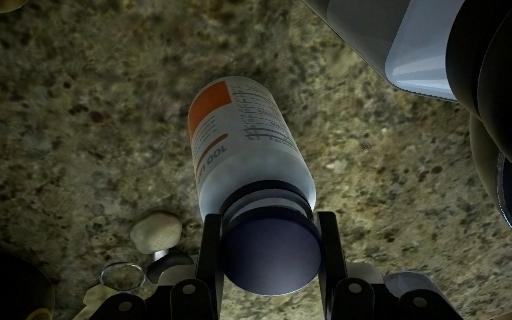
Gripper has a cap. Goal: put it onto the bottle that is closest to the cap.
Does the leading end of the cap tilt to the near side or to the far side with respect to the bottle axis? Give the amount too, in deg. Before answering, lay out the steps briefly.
If it were straight, the cap would be seen about 45° from end-on
It's seen about 40° from end-on
Its tail end leans 45 - 40 = 5° to the near side, so its leading end points to the far side
Answer: 5 degrees to the far side

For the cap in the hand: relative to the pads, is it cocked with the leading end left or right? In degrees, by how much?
0 degrees

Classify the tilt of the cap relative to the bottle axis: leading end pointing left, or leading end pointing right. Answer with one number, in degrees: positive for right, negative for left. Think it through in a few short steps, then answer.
Leading end at (270, 247)
10 mm back along its center line: (271, 265)
If it were straight, that would be at (276, 266)
The difference has a component of 4.9 px left
At about 2.78 px/mm, that's 4.9 / 2.78 = 1.8 mm
Its tail end leans asin(1.8 / 10) = 10° that way, so its leading end points right
Answer: 10

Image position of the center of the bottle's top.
(269, 238)

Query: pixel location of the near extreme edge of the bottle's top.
(260, 207)

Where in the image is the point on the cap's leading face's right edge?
(321, 237)

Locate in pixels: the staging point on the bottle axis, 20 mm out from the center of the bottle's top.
(281, 277)

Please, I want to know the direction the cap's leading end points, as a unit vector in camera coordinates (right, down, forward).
[0.01, -0.50, 0.86]

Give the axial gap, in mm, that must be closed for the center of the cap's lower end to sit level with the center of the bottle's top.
4.5 mm

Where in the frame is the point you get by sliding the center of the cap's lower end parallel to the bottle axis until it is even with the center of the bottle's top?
(268, 239)

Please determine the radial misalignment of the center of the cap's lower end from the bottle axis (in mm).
0.6
